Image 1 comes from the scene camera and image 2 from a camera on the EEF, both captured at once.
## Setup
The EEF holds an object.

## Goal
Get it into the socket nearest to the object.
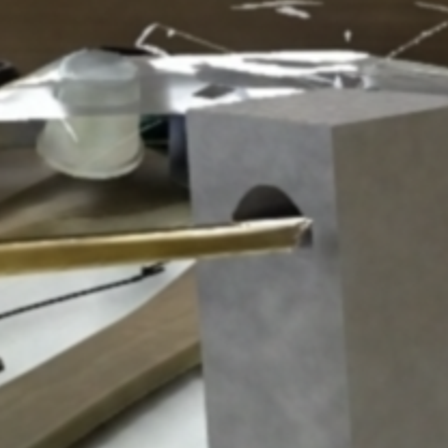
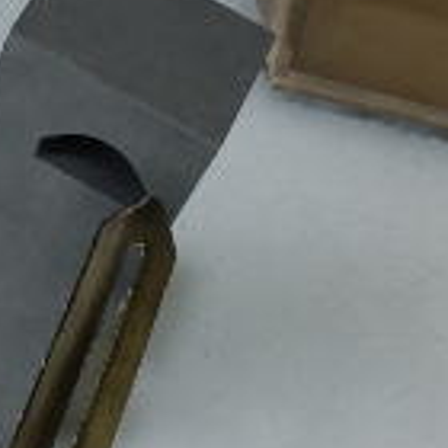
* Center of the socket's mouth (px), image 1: [269, 218]
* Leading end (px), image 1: [309, 221]
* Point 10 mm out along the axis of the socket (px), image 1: [194, 234]
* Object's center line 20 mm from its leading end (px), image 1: [154, 243]
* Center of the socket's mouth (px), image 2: [95, 164]
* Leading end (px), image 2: [156, 198]
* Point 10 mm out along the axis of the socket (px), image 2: [65, 217]
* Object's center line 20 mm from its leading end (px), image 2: [112, 309]
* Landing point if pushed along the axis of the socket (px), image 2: [159, 192]
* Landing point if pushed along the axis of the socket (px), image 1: [317, 219]
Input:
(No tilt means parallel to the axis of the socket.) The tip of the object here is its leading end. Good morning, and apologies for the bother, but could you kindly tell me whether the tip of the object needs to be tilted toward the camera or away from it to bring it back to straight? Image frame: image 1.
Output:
Toward
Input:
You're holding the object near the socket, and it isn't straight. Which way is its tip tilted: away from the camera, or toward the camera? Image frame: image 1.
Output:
away
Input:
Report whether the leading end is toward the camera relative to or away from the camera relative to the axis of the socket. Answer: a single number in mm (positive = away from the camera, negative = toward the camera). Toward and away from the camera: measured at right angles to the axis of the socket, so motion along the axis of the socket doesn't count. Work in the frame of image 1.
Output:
-8.2
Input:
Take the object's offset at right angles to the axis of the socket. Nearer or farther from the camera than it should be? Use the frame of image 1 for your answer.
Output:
nearer
